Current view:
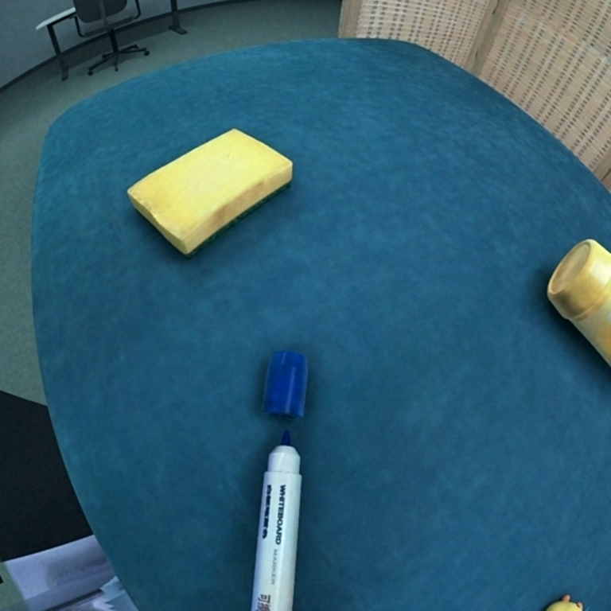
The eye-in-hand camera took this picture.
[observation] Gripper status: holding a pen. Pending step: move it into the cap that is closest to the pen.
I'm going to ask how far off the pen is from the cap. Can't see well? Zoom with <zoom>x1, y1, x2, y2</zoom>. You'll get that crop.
<zoom>220, 410, 320, 510</zoom>
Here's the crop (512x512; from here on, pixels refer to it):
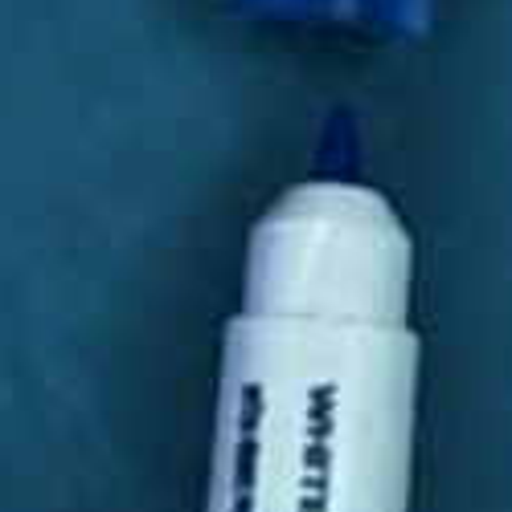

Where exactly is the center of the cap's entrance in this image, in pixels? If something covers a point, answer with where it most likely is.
(318, 29)

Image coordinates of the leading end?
(342, 108)

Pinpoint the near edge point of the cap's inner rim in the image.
(318, 22)

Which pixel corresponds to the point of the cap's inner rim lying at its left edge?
(242, 19)

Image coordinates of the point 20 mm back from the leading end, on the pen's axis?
(323, 329)

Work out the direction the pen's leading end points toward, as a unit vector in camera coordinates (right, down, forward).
[0.06, -0.76, 0.65]

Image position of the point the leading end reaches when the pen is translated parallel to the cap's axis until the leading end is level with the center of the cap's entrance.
(352, 29)

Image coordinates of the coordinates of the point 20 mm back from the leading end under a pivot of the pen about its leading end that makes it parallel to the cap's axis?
(316, 330)

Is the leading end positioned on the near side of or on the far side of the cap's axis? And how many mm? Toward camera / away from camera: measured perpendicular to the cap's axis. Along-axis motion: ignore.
Can't tell exactly from this view: probably between 13.0 mm to the near side and 6.0 mm to the far side. A closer look or another angle would help.

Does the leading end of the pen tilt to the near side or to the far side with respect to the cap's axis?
Far side

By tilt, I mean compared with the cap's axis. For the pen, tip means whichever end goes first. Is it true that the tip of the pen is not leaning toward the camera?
Yes

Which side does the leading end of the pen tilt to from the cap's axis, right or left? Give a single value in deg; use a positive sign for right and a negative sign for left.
-1.3

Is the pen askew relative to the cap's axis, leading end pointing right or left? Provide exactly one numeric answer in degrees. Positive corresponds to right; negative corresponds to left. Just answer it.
-1.3

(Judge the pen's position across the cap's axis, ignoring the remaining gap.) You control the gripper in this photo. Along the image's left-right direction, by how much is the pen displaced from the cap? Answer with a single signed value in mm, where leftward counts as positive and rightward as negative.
-3.0 mm

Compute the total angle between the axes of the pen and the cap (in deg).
15.0°
